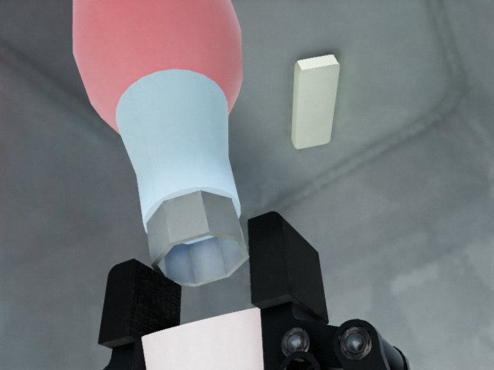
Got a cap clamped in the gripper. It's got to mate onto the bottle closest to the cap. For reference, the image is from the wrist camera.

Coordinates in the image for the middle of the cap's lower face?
(213, 320)
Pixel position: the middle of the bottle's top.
(201, 261)
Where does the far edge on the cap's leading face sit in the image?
(213, 322)
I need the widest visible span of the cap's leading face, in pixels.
146 px
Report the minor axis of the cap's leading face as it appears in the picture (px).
6 px
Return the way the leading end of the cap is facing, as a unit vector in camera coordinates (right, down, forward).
[-0.23, -0.93, 0.29]
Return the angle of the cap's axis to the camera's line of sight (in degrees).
88°
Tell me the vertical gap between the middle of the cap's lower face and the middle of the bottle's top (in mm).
20 mm
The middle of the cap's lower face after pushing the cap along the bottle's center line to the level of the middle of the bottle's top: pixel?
(198, 243)
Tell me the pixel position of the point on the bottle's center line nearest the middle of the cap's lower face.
(216, 335)
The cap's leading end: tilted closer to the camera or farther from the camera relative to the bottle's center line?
Closer
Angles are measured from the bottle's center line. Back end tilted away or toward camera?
away
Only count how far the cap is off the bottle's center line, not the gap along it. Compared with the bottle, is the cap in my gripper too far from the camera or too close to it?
It's too close to the camera.
